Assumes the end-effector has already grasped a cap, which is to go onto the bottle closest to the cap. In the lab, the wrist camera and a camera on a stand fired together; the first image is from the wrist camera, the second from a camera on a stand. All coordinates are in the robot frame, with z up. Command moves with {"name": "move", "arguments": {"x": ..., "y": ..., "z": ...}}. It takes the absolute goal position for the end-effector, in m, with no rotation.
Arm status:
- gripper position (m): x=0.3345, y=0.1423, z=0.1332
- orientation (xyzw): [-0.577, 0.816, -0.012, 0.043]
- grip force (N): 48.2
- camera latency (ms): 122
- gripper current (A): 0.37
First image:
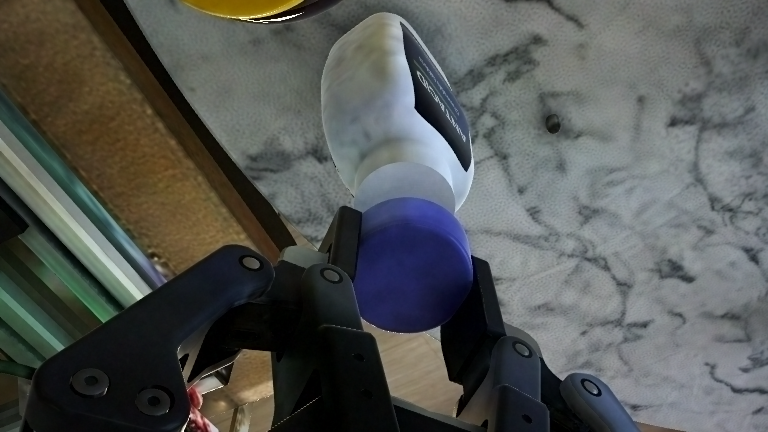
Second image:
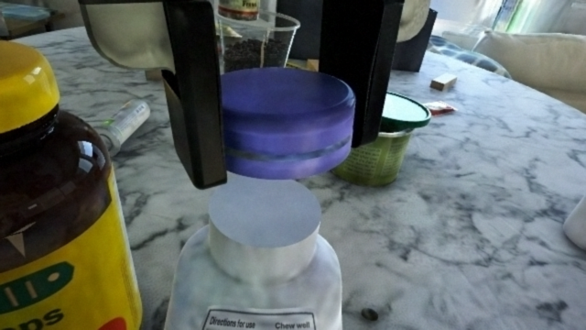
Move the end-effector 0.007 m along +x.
{"name": "move", "arguments": {"x": 0.3415, "y": 0.1423, "z": 0.1332}}
